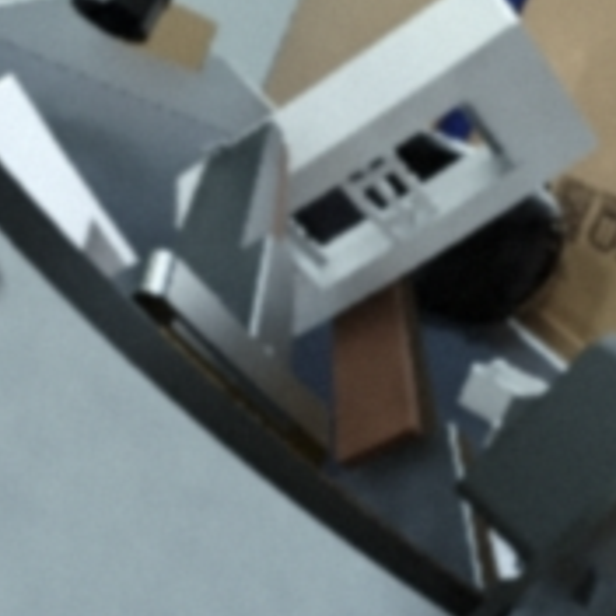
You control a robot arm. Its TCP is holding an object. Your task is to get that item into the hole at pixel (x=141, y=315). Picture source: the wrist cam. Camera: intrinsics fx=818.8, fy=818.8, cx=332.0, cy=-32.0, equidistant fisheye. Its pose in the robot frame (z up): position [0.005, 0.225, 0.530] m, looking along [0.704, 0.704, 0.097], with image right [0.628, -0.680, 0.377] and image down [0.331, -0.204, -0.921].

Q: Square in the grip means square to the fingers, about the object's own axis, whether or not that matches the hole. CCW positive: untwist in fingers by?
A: -6°

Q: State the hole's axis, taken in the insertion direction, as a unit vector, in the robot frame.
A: [-0.43, 0.39, -0.81]

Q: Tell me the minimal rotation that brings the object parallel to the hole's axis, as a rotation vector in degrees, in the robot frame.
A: [-6, 9, 7]

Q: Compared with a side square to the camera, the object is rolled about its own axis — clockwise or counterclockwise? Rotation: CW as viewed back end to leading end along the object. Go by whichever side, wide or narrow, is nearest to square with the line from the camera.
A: counterclockwise

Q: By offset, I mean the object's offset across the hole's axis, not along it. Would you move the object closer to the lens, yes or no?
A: Yes

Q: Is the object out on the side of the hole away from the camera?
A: Yes

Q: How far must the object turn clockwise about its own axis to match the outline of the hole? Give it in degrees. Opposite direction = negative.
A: 13

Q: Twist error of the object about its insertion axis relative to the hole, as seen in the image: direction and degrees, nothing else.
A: counterclockwise 13°

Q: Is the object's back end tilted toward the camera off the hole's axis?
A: yes

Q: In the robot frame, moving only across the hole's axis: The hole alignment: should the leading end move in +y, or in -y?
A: -y
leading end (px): [228, 264]
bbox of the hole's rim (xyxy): [72, 216, 198, 419]
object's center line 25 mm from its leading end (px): [324, 205]
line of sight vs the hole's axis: 72°
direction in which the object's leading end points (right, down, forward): [-0.81, 0.58, 0.12]
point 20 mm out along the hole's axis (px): [225, 266]

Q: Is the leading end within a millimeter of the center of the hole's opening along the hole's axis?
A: no
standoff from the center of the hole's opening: 18 mm
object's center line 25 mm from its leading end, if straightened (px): [329, 203]
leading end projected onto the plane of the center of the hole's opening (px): [159, 305]
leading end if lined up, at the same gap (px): [216, 272]
